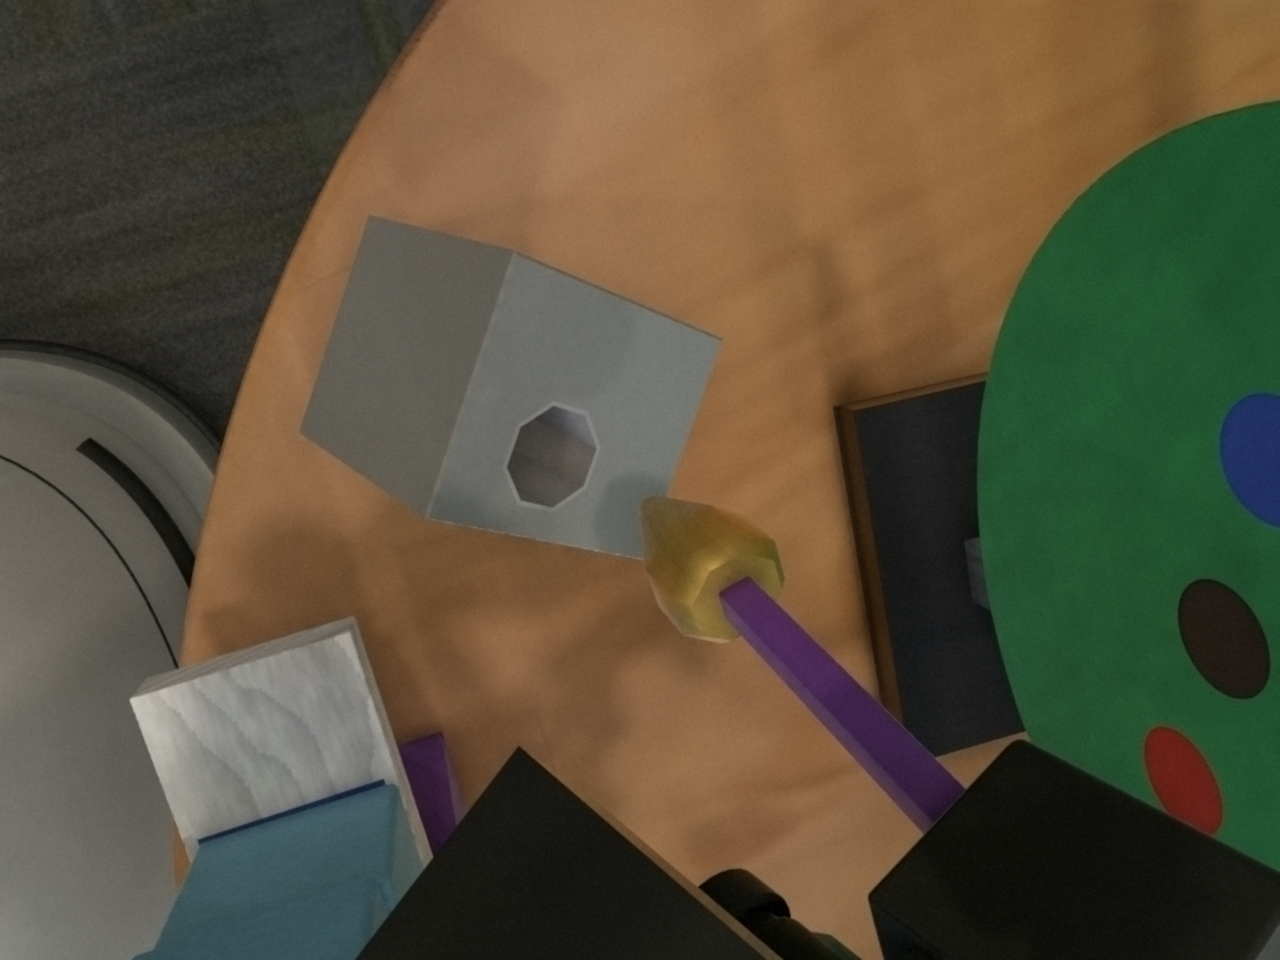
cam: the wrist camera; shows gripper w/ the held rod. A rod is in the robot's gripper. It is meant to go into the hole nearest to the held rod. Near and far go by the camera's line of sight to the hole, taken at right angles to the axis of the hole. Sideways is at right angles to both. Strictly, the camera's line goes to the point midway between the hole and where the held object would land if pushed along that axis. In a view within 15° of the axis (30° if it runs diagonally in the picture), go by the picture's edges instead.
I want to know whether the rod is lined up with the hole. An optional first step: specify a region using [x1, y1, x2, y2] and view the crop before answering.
[370, 80, 1050, 760]
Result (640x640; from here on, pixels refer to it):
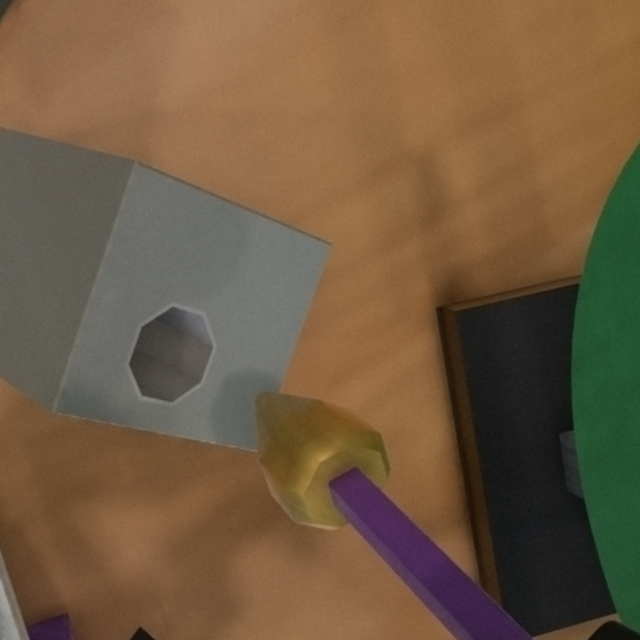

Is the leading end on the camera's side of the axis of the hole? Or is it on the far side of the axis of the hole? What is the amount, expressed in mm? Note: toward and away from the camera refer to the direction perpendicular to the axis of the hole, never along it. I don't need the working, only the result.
far side, 1 mm

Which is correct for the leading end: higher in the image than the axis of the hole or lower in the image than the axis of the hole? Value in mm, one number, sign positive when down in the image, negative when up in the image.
0

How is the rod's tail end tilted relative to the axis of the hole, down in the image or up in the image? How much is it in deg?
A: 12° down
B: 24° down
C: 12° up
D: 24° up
A

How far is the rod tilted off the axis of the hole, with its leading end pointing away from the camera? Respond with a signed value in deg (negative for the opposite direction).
+9

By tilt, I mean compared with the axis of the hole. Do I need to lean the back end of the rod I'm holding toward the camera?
No.

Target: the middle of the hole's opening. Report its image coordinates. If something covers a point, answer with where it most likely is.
(172, 355)

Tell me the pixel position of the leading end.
(263, 401)

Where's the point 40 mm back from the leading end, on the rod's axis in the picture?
(437, 581)

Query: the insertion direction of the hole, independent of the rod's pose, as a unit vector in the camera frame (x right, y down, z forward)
[-0.62, -0.29, 0.73]

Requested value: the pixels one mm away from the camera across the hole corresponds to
5.4

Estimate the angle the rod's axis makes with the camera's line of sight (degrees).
37°

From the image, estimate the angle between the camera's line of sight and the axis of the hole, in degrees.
38°

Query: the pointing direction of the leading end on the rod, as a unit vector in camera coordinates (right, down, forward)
[-0.41, -0.41, 0.81]

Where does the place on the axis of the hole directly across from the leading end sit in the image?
(261, 399)

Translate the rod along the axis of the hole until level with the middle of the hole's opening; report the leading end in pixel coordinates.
(174, 357)

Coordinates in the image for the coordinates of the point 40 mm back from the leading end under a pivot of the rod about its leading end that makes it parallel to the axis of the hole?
(513, 525)
